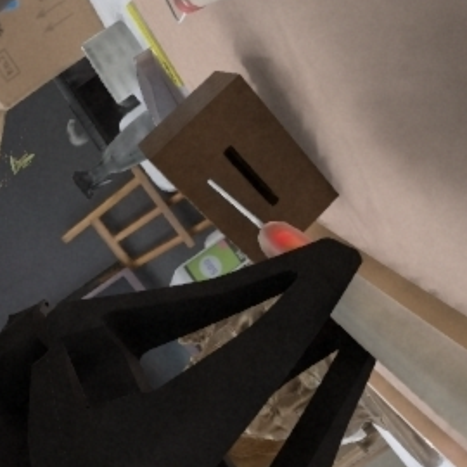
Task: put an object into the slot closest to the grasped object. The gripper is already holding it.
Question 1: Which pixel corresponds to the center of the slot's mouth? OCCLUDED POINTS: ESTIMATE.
(252, 177)
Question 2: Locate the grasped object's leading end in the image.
(232, 200)
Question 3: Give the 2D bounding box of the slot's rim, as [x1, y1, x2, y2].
[222, 144, 280, 207]
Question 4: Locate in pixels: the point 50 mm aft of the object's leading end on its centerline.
(281, 242)
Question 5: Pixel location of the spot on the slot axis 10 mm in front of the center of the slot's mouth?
(261, 183)
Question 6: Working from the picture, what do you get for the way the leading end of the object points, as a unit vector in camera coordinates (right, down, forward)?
[-0.37, -0.16, 0.91]
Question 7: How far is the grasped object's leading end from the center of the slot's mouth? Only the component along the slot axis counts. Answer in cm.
0.1 cm
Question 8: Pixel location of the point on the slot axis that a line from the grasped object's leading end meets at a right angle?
(253, 177)
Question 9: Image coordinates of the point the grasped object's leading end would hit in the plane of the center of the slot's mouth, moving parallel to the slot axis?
(232, 199)
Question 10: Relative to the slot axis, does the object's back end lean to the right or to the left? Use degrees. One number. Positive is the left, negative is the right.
0
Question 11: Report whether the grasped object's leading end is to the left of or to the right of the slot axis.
Left
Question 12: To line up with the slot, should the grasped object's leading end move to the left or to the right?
Right
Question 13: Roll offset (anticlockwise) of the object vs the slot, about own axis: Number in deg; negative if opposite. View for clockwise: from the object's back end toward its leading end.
6
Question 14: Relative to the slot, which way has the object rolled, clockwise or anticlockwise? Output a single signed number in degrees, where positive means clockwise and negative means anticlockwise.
-6
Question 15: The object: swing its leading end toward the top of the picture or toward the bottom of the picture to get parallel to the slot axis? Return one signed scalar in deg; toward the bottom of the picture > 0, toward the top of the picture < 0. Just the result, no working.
0
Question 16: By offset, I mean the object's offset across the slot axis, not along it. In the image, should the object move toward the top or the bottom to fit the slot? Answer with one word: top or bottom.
top
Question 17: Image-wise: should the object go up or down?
Up
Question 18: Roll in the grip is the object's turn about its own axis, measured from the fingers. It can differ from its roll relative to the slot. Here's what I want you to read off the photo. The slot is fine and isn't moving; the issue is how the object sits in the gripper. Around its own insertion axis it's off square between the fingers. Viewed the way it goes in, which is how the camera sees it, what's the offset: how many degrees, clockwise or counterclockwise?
17 degrees counterclockwise
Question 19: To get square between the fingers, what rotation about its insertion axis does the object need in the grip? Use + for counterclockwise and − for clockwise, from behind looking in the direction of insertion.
-17°
